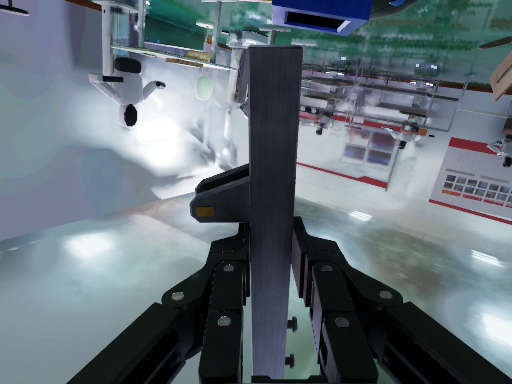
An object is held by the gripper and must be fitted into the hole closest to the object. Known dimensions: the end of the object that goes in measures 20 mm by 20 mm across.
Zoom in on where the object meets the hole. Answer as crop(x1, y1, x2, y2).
crop(70, 0, 350, 280)
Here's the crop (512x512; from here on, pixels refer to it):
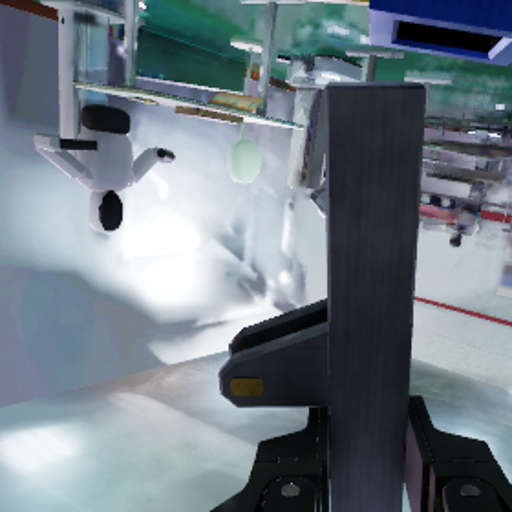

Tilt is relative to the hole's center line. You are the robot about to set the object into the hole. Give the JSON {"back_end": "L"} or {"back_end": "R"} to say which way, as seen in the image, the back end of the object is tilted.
{"back_end": "R"}

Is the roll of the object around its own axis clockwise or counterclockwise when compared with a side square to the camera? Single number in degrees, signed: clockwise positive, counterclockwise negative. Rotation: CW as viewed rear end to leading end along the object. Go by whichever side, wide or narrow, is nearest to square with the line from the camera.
3

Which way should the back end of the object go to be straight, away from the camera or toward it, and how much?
Toward the camera, 10 degrees.

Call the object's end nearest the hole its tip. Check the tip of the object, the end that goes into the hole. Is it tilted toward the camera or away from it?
Toward the camera

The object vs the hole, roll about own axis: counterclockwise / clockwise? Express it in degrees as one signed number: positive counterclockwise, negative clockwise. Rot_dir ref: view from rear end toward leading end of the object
-4

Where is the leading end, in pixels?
(372, 83)

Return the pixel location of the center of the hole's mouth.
(446, 41)

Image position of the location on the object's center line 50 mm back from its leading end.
(368, 305)

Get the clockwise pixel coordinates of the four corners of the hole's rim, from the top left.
(396, 20), (510, 38), (488, 58), (393, 43)

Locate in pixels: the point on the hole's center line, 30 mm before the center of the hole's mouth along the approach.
(417, 192)

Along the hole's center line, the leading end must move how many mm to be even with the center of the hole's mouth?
10 mm

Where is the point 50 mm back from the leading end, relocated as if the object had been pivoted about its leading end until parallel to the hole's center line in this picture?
(336, 313)

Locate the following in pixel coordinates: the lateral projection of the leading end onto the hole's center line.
(436, 93)

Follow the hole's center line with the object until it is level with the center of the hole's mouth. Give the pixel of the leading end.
(381, 30)
